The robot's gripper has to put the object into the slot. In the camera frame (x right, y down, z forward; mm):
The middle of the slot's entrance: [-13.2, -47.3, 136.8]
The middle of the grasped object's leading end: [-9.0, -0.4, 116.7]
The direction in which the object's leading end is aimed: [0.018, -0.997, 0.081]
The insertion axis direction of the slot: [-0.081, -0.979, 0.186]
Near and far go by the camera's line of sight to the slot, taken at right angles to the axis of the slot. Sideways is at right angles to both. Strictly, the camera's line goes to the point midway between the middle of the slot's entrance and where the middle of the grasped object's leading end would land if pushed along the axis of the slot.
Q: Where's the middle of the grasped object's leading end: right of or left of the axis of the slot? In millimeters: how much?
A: Left, 1 mm
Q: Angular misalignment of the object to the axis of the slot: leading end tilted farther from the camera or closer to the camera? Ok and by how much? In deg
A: Closer, 6°
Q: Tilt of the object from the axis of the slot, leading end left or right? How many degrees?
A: Right, 5°
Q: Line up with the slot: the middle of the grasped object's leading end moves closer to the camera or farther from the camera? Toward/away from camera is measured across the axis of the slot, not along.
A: Farther
